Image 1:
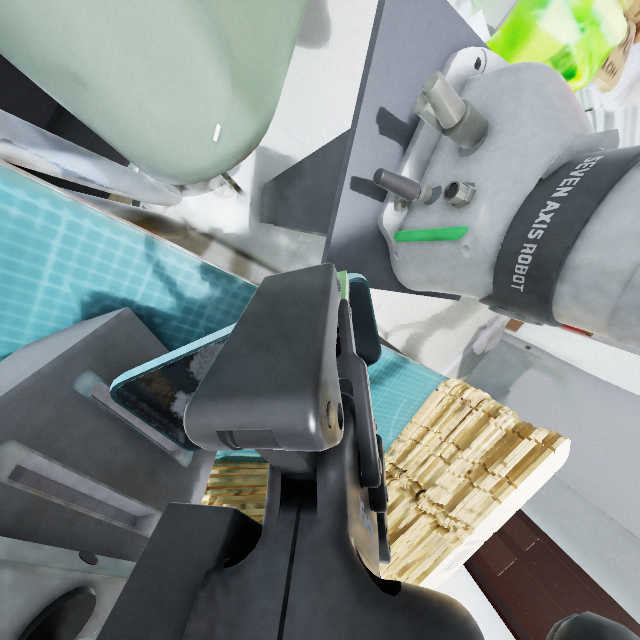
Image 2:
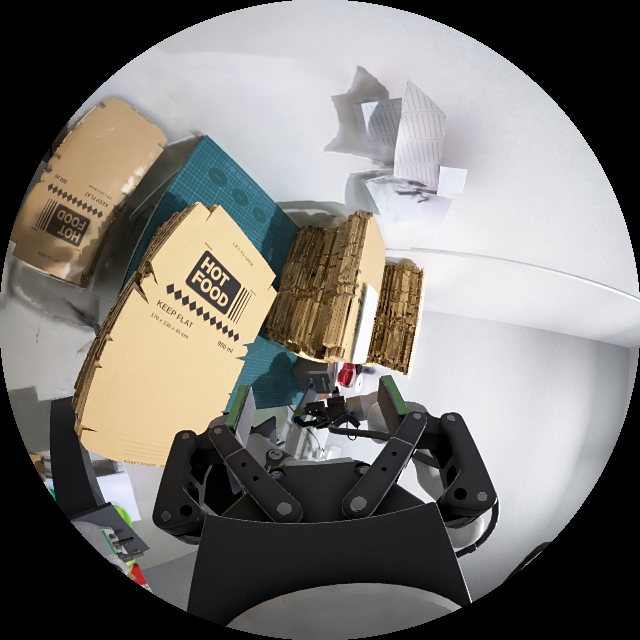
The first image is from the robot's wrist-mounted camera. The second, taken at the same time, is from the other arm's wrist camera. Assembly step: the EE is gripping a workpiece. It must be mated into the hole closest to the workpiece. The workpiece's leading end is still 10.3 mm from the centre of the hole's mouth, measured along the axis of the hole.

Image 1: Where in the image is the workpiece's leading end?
(153, 423)

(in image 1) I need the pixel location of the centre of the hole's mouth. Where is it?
(145, 426)

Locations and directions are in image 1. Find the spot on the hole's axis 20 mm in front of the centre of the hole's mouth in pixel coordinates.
(171, 419)

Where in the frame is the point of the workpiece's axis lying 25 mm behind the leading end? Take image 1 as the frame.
(189, 405)

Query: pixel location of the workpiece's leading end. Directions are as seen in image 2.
(313, 387)

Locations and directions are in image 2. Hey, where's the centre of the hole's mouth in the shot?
(313, 384)

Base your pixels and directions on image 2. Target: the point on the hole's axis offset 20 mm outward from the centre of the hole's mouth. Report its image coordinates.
(312, 388)

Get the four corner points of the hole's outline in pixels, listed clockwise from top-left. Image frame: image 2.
(309, 377), (312, 377), (317, 390), (314, 390)

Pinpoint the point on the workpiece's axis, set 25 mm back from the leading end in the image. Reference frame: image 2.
(311, 392)

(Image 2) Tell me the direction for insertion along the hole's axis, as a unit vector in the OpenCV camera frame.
[0.13, -0.62, 0.78]

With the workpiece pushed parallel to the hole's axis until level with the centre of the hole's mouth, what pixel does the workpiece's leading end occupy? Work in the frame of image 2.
(314, 384)

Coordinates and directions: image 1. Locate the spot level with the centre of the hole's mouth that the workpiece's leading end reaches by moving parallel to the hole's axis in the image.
(139, 426)

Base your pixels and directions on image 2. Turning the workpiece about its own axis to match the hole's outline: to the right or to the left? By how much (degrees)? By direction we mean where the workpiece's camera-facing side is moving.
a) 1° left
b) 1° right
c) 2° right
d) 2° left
c

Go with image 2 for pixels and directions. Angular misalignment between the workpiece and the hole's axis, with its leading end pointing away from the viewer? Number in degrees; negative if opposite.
-5

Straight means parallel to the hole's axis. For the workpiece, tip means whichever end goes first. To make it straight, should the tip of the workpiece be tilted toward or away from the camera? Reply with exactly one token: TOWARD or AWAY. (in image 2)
AWAY

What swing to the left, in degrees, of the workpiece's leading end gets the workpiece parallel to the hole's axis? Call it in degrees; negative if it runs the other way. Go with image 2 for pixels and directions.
13

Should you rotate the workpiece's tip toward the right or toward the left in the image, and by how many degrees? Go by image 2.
Toward the left, 13°

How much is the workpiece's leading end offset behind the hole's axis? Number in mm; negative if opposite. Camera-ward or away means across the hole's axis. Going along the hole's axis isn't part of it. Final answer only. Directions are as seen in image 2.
2.1

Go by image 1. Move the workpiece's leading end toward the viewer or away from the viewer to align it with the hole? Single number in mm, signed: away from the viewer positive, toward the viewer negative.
3.7

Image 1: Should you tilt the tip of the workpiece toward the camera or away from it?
away
